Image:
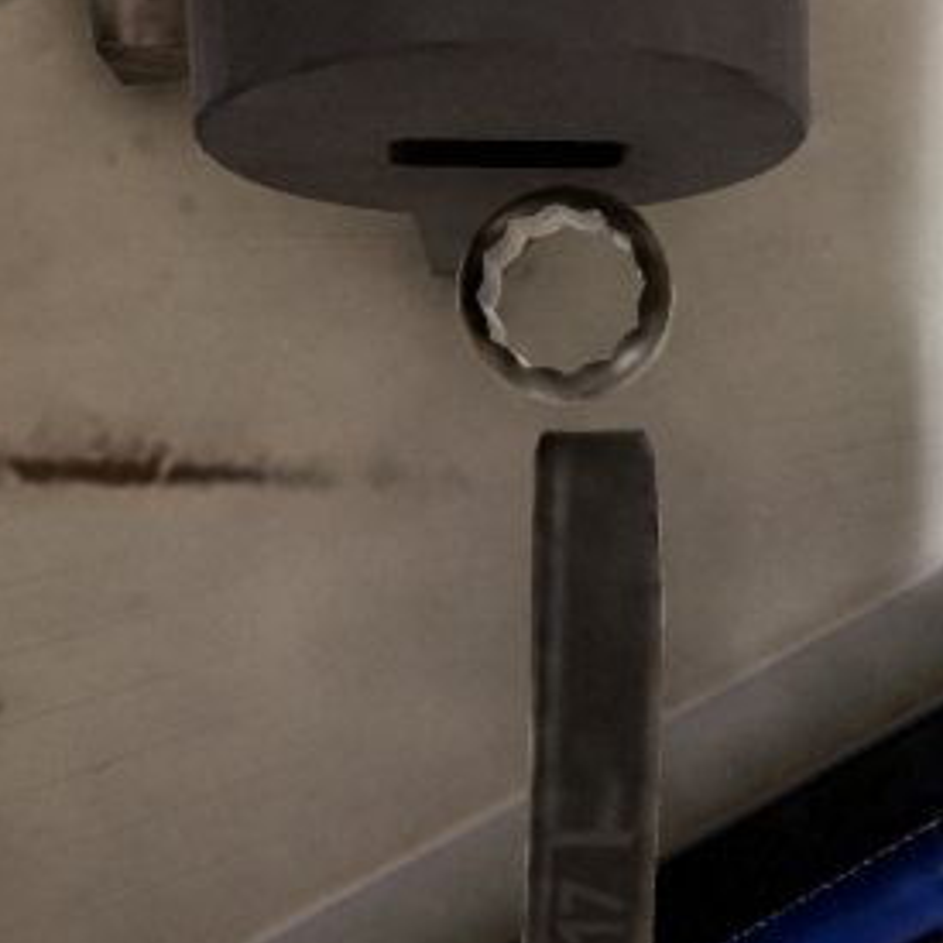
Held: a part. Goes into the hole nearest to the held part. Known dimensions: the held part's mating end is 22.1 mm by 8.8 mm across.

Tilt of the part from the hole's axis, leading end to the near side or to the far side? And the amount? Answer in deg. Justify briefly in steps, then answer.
If it were straight, the part would be seen about 77° from end-on
It's seen about 76° from end-on
Its rear end leans 77 - 76 = 1° to the near side, so its leading end points to the far side
Answer: Far side, 1°
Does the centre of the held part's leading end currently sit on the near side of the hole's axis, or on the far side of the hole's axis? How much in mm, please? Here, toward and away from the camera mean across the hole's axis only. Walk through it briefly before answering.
Leading end at (568, 189), hole at (510, 154)
Gap along the axis ≈ 2.5 mm
Pushed straight in, it lands at (567, 164)
Its miss has a component of 11.3 px to the far side
Scale that way ≈ 2.6 px/mm
Offset = 11.3 / 2.6 = 4.3 mm
Answer: Far side, 4.3 mm
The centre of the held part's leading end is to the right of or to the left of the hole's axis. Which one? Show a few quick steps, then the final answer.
Leading end at (568, 189), hole at (510, 154)
Gap along the axis ≈ 2.5 mm
Pushed straight in, it lands at (567, 164)
Its miss has a component of 56.8 px right
Scale that way ≈ 9.91 px/mm
Offset = 56.8 / 9.91 = 5.7 mm
Answer: Right
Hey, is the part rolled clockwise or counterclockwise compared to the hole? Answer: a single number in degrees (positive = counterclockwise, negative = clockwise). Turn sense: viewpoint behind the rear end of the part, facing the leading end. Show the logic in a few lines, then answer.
Across its leading end, its midline runs from (516, 189) to (621, 189)
Matched to the hole, that would run from (515, 185) to (620, 193)
So it's rolled about 16° counterclockwise
Answer: 16
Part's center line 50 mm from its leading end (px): (557, 670)
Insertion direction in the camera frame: [-0.04, -1.00, -0.07]
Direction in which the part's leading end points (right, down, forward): [0.03, -1.00, -0.05]
